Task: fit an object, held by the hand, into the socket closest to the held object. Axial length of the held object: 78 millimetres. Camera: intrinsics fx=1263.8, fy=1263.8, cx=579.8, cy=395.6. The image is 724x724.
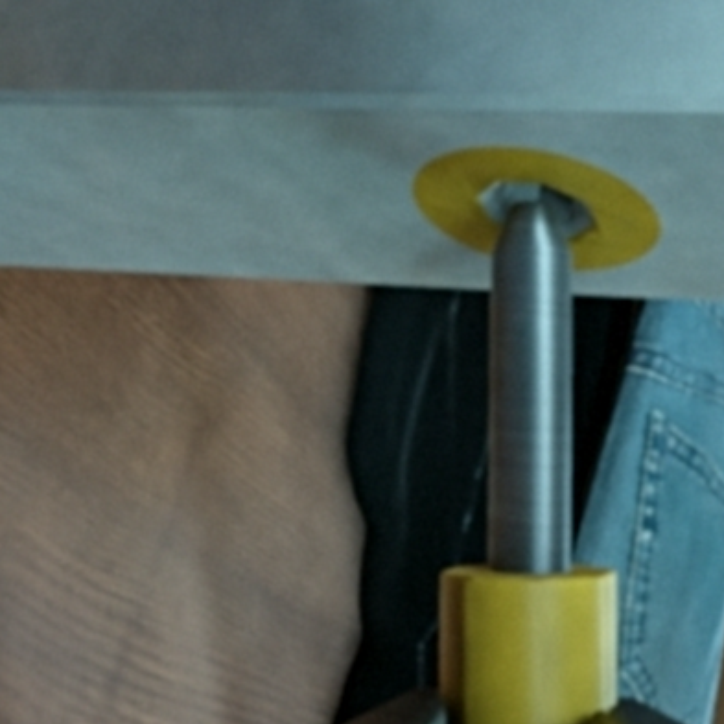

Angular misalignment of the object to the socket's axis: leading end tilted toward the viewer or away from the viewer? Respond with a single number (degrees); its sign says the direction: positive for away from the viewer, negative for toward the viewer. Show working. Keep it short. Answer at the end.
If it were straight, the object would be seen about 63° from end-on
It's seen about 79° from end-on
Its rear end leans 79 - 63 = 16° away from the viewer, so its leading end points toward the viewer
Final answer: -16

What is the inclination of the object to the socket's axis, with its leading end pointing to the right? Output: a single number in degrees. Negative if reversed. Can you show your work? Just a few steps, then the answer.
Leading end at (531, 203)
30 mm back along its center line: (529, 506)
If it were straight, that would be at (476, 493)
The difference has a component of 56.6 px to the right
At about 10.54 px/mm, that's 56.6 / 10.54 = 5.4 mm
Its rear end leans asin(5.4 / 30) = 10° that way, so its leading end points to the left
Final answer: -10

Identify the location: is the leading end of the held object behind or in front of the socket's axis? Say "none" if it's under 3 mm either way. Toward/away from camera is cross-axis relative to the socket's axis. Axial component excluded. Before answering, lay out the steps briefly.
Leading end at (531, 203), socket at (536, 213)
Gap along the axis ≈ 1.3 mm
Pushed straight in, it lands at (534, 191)
Its miss has a component of 20.4 px toward the viewer
Scale that way ≈ 4.49 px/mm
Offset = 20.4 / 4.49 = 4.5 mm
Final answer: in front

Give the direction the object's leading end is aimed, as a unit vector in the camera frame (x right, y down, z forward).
[0.00, -1.00, 0.05]

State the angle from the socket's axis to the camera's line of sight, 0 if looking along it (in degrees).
64
